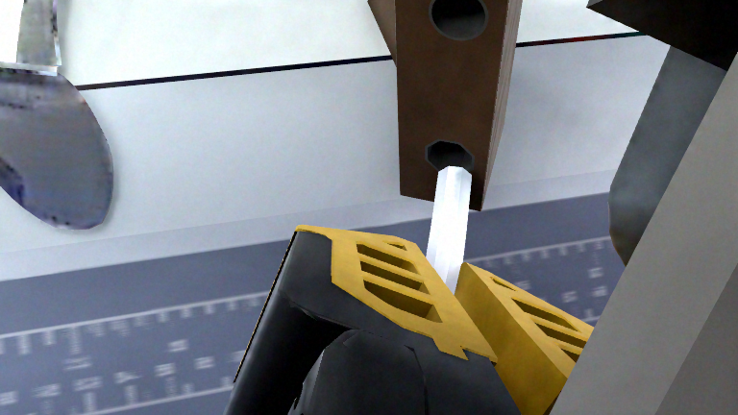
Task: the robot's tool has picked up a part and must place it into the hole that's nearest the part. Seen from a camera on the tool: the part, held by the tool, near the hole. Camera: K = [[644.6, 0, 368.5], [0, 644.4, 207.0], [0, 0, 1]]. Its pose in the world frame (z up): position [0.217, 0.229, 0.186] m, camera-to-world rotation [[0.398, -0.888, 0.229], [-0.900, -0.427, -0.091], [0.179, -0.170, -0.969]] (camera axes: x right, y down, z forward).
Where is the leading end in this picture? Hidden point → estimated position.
(455, 177)

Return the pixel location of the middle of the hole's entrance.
(449, 158)

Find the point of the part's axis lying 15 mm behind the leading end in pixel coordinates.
(446, 228)

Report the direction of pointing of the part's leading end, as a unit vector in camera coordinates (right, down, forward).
[0.21, -0.78, 0.59]

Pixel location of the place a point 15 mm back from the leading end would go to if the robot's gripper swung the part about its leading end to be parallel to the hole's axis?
(440, 226)

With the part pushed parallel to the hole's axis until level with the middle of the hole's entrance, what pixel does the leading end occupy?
(458, 165)

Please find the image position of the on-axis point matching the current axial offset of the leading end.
(445, 170)

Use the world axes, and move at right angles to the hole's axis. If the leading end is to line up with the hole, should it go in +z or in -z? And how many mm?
1 mm +z

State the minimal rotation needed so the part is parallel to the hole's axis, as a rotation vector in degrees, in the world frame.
[-2, -1, -5]

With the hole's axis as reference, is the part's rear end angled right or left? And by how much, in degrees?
6 deg right

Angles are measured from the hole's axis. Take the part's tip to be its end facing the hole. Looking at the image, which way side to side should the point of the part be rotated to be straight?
Right

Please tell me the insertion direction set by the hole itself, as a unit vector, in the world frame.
[0.92, 0.00, -0.38]

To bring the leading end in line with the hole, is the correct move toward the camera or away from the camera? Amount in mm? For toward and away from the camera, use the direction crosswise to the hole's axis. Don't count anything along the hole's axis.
1 mm toward

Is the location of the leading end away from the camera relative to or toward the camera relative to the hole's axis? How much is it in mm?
1 mm away
